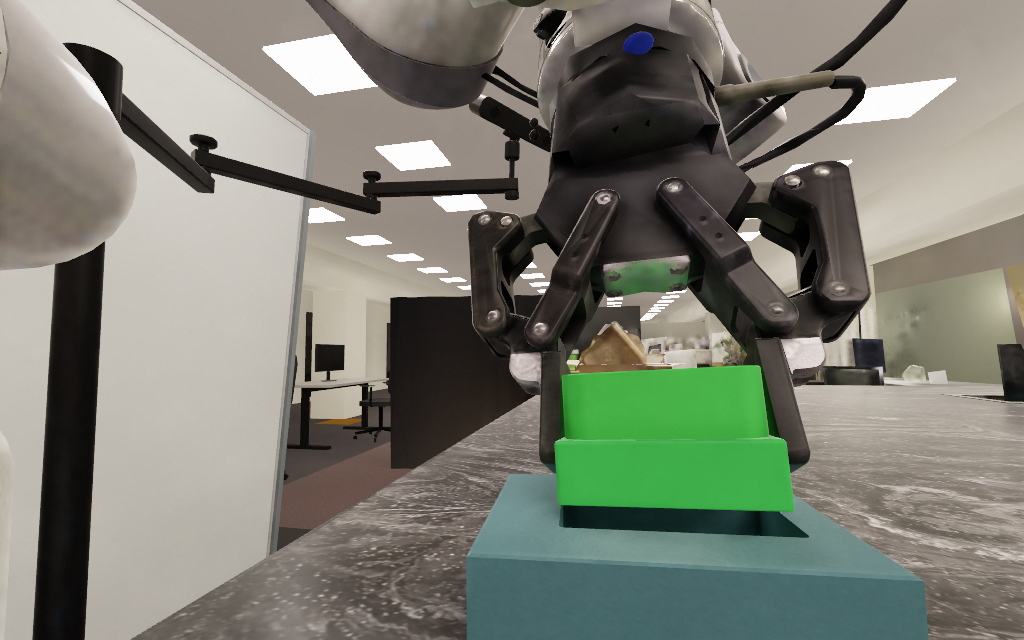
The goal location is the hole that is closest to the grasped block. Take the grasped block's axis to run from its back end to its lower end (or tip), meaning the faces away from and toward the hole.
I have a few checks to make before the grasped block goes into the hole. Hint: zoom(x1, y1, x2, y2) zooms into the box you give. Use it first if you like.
zoom(490, 170, 960, 640)
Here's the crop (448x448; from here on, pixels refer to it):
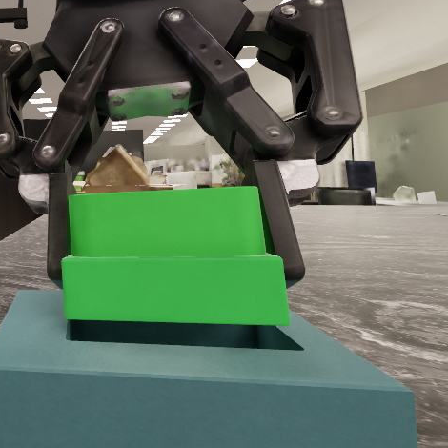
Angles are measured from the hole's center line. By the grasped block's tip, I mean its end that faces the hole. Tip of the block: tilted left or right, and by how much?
Right by 3.1°
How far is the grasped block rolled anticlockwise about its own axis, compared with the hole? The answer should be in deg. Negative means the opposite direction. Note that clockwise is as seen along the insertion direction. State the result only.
-7.6
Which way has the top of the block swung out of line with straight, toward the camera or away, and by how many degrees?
Away from the camera, 5.1°
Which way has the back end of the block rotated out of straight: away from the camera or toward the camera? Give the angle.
Away from the camera, 5.1°
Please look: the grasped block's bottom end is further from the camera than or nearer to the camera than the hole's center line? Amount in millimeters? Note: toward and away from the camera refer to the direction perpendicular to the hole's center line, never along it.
Nearer, 2.0 mm
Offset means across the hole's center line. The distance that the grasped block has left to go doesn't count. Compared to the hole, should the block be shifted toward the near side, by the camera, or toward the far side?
Toward the far side, 2.0 mm.
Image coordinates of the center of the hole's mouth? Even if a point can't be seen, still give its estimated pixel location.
(169, 324)
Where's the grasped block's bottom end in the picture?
(167, 310)
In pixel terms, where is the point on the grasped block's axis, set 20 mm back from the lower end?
(161, 248)
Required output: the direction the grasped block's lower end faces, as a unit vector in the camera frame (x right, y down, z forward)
[0.04, 0.98, -0.17]
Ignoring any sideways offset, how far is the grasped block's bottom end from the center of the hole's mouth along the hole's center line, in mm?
4.9 mm
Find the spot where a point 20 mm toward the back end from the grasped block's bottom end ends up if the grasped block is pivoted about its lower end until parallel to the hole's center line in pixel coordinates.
(165, 248)
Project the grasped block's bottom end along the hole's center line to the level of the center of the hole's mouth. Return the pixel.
(168, 326)
